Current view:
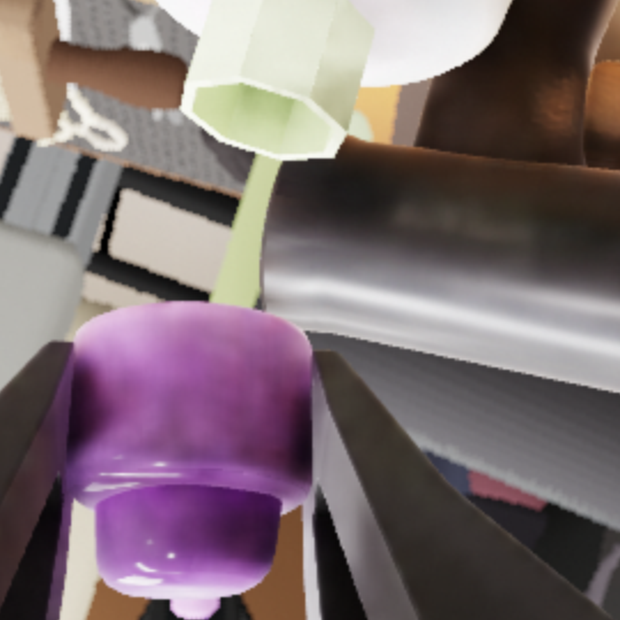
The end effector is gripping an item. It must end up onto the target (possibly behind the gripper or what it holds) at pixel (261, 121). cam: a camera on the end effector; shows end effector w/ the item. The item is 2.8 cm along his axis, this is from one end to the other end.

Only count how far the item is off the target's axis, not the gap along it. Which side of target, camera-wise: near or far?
Near.
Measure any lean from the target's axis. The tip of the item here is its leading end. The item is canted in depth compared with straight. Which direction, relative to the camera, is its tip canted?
Away from the camera
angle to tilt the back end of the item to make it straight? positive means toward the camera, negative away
-9°
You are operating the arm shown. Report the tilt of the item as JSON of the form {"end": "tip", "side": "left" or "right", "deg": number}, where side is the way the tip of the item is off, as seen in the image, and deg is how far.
{"end": "tip", "side": "left", "deg": 15}
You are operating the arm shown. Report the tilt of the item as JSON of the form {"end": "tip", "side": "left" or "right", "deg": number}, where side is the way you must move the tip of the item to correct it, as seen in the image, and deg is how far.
{"end": "tip", "side": "right", "deg": 15}
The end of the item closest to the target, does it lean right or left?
It leans left.
